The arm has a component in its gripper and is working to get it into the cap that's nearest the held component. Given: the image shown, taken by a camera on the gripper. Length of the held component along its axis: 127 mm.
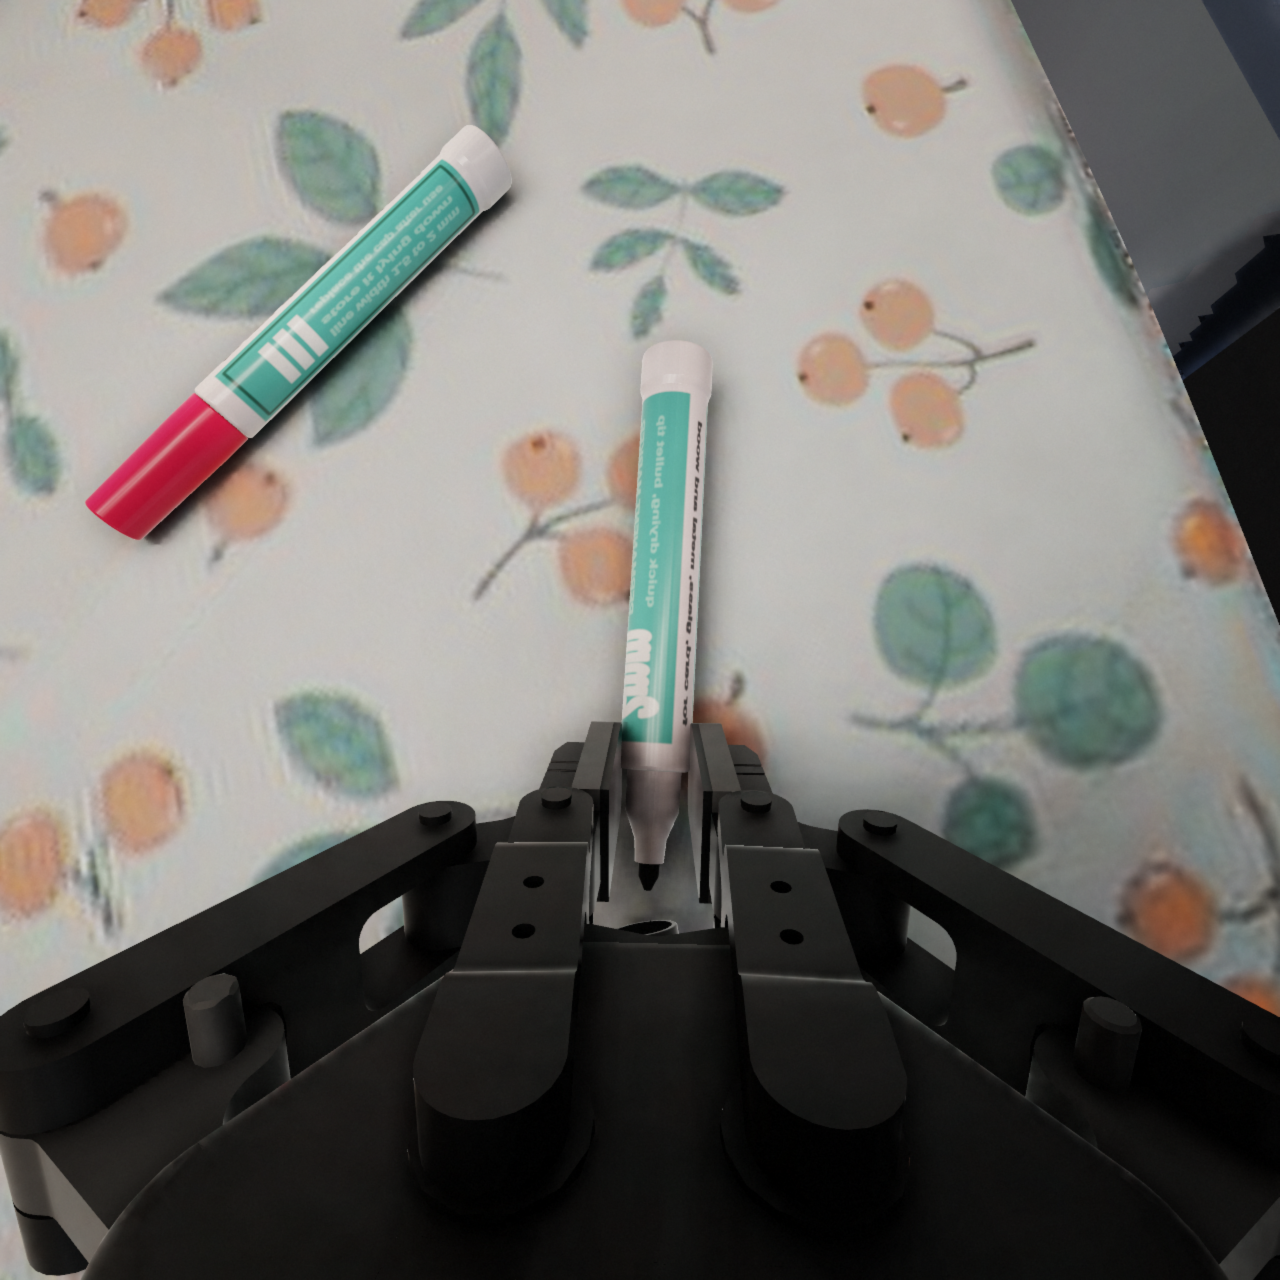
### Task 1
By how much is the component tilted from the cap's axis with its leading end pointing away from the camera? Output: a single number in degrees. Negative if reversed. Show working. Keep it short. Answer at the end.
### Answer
If it were straight, the component would be seen about 81° from end-on
It's seen about 79° from end-on
Its tail end leans 81 - 79 = 2° closer to the camera, so its leading end points farther from the camera
=> 2
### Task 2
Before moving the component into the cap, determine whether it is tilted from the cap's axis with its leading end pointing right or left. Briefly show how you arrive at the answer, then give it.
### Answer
Leading end at (647, 889)
50 mm back along its center line: (660, 665)
If it were straight, that would be at (615, 668)
The difference has a component of 44.3 px right
At about 4.28 px/mm, that's 44.3 / 4.28 = 10.4 mm
Its tail end leans asin(10.4 / 50) = 12° that way, so its leading end points left
=> Left
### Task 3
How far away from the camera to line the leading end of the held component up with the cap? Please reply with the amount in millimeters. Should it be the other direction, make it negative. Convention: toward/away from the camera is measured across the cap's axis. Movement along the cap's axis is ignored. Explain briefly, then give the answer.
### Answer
Leading end at (647, 889), cap at (642, 928)
Gap along the axis ≈ 7.8 mm
Pushed straight in, it lands at (652, 926)
Its miss has a component of 0.2 px closer to the camera
Scale that way ≈ 0.96 px/mm
Offset = 0.2 / 0.96 = 0.2 mm
=> 0.2
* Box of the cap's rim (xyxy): [613, 920, 671, 936]
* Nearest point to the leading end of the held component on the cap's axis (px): (637, 891)
